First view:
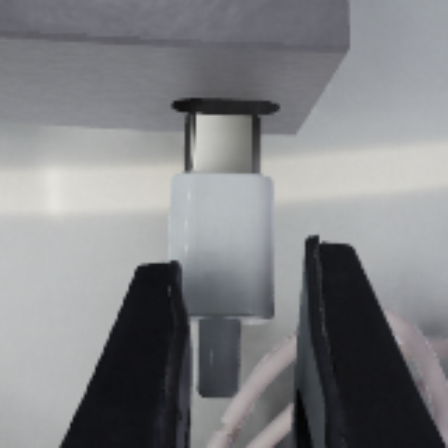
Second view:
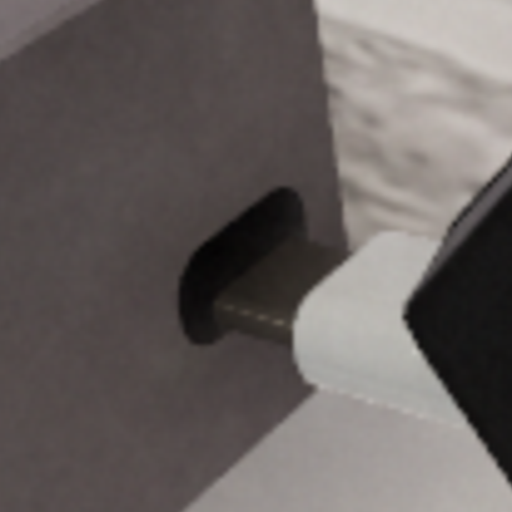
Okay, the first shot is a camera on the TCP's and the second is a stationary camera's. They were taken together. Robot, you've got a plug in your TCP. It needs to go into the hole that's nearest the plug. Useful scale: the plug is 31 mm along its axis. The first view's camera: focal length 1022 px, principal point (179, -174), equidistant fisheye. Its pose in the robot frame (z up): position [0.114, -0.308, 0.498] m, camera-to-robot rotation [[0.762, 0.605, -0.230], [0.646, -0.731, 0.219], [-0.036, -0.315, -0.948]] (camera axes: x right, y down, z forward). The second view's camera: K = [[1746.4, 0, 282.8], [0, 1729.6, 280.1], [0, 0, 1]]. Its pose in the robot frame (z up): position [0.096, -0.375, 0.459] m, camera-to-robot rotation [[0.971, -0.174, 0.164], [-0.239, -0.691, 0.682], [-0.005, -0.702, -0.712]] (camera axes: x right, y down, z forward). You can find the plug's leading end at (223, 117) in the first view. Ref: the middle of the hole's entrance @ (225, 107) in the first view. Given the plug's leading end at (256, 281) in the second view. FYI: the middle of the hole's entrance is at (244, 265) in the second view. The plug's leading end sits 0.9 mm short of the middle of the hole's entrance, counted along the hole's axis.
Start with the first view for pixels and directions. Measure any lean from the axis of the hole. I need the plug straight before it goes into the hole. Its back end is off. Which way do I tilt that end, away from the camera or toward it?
Away from the camera.

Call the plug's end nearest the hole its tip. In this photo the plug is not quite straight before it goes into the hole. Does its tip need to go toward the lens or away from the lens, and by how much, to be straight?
Toward the lens, 5.8°

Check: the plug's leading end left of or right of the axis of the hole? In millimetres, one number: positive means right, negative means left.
-0.2
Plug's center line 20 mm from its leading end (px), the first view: (220, 297)
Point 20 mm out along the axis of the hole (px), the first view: (221, 290)
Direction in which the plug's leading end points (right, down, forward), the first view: [0.03, -0.81, 0.59]
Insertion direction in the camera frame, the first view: [0.04, -0.86, 0.50]
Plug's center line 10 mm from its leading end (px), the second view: (391, 316)
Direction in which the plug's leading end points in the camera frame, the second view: [-0.76, -0.19, 0.62]
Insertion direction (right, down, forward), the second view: [-0.78, -0.28, 0.57]
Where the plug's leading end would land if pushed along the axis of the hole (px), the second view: (244, 277)
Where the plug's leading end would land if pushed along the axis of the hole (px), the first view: (223, 108)

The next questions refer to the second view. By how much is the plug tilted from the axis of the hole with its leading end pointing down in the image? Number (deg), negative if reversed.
4.2
